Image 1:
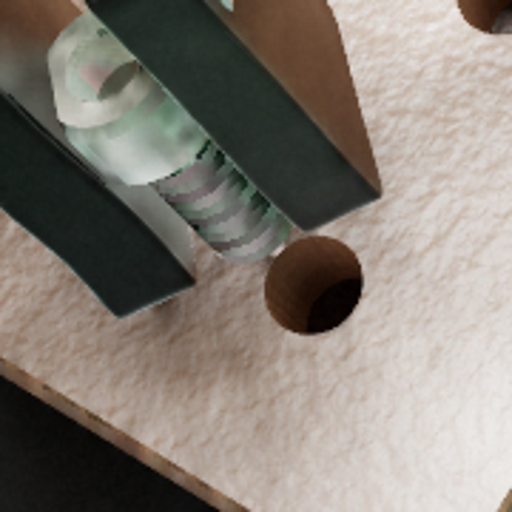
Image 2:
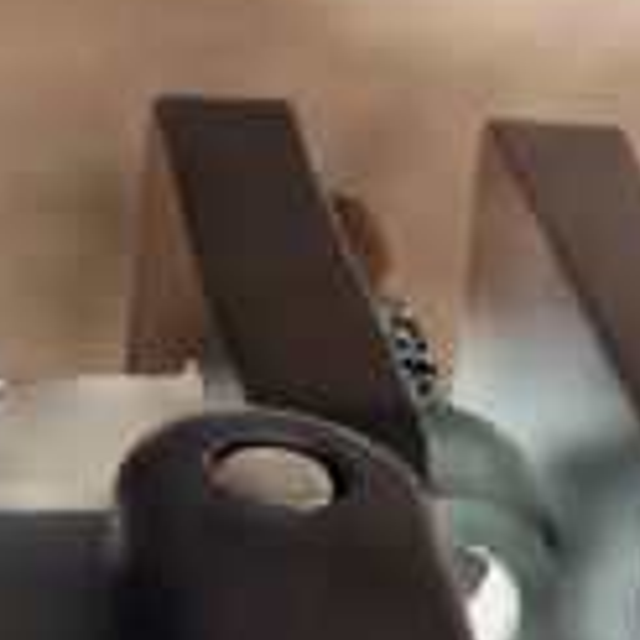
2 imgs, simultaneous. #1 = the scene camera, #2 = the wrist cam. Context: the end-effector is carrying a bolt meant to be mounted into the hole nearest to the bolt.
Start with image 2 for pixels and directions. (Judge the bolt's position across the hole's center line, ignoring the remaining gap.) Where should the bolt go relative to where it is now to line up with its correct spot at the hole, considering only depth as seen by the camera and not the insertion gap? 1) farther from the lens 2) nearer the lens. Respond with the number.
1
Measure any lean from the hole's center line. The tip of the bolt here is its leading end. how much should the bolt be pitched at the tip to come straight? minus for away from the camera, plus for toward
+14°
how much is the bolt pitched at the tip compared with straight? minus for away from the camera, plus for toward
-14°
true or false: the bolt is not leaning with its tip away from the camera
false
